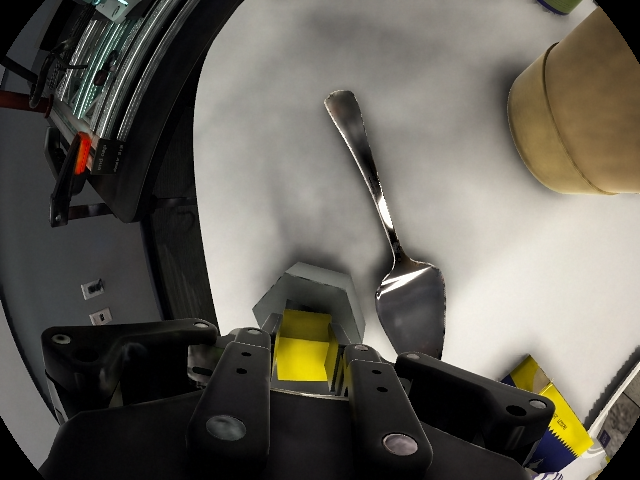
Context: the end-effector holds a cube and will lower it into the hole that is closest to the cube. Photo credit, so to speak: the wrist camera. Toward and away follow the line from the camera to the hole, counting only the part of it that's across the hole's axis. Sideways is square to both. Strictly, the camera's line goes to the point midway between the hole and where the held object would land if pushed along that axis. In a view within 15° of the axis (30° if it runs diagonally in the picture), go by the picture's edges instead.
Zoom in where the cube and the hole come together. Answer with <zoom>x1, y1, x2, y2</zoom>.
<zoom>260, 260, 370, 370</zoom>
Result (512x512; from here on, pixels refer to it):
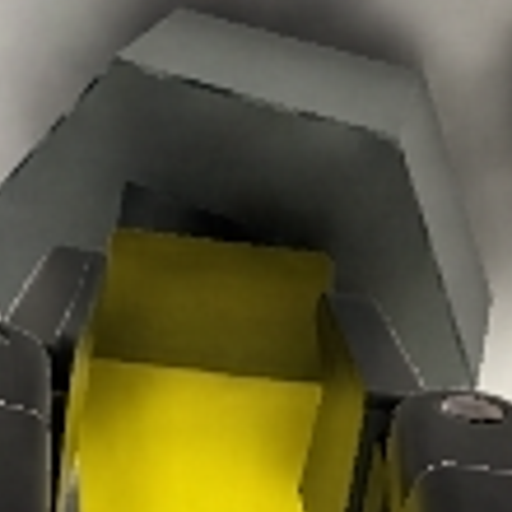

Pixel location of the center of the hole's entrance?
(206, 314)

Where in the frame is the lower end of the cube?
(219, 334)

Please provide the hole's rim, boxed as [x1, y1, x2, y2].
[95, 185, 326, 421]

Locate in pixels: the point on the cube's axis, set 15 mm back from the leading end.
(209, 402)

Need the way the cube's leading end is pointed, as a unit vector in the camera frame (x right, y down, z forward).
[0.04, -0.22, 0.97]

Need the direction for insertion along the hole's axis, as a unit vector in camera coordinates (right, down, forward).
[0.24, -0.16, 0.96]

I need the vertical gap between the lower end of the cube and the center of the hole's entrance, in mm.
3.7

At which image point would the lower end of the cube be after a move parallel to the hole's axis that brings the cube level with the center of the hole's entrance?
(227, 321)

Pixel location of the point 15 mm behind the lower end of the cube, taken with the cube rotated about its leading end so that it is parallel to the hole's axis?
(184, 393)

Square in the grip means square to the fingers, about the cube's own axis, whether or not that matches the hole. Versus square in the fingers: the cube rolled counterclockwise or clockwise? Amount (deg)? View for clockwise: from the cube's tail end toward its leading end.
8° counterclockwise

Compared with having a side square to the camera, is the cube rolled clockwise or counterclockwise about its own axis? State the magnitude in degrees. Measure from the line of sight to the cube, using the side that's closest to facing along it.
6° counterclockwise

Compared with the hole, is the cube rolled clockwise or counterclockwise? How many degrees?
9° counterclockwise

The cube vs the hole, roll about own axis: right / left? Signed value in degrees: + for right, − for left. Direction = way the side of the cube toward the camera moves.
-9

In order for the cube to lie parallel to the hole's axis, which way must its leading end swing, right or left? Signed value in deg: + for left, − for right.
-12

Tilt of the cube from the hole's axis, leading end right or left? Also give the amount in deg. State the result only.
12° left
